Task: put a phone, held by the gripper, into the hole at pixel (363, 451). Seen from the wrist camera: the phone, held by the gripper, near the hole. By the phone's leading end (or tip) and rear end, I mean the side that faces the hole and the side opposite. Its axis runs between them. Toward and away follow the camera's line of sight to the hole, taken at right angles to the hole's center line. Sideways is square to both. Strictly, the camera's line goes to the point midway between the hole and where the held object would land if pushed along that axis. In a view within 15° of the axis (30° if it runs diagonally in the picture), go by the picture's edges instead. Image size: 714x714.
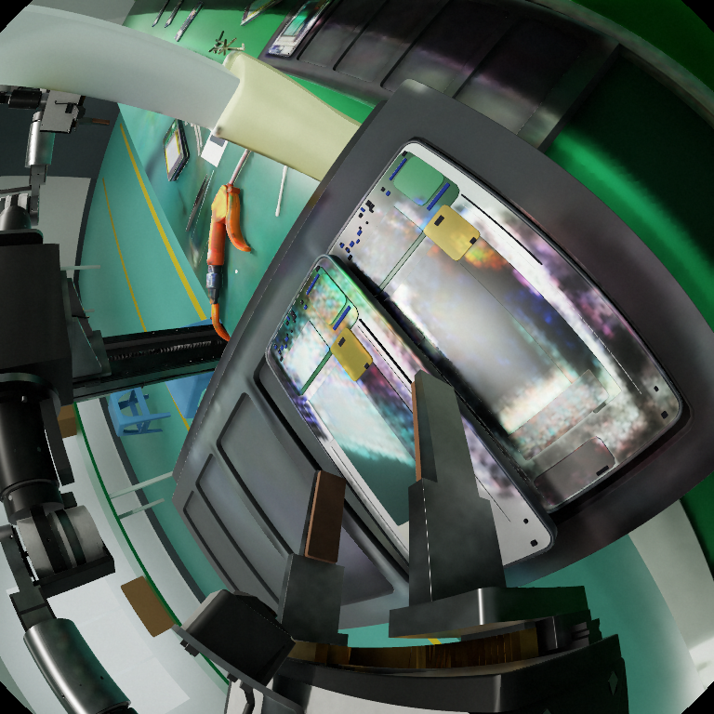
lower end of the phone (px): (389, 431)
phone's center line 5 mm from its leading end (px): (383, 434)
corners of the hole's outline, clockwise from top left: (308, 282), (524, 541), (411, 587), (251, 377)
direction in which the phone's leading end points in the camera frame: [0.63, -0.14, 0.76]
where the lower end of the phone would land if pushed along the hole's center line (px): (398, 424)
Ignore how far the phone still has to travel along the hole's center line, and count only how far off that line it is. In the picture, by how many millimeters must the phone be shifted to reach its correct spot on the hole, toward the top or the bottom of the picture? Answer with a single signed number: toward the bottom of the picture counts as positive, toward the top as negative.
+1.6 mm
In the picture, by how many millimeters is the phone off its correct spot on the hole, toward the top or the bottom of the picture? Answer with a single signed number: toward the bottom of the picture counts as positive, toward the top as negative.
-1.6 mm
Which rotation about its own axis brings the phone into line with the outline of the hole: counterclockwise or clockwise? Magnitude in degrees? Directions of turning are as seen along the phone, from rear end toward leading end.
0°
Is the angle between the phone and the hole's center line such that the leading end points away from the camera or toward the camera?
toward
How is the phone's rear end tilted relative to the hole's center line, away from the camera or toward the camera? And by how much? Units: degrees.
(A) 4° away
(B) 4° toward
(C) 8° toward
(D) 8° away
A
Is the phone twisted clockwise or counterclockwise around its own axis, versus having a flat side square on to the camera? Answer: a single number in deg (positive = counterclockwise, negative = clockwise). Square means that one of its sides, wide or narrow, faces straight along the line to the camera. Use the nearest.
10
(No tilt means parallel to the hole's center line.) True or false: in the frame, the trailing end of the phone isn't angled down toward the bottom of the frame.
True
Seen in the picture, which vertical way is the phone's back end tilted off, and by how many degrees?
Up, 3°
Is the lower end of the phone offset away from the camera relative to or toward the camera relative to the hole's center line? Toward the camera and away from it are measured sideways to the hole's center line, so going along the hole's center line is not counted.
toward
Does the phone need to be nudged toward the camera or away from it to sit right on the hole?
Away from it
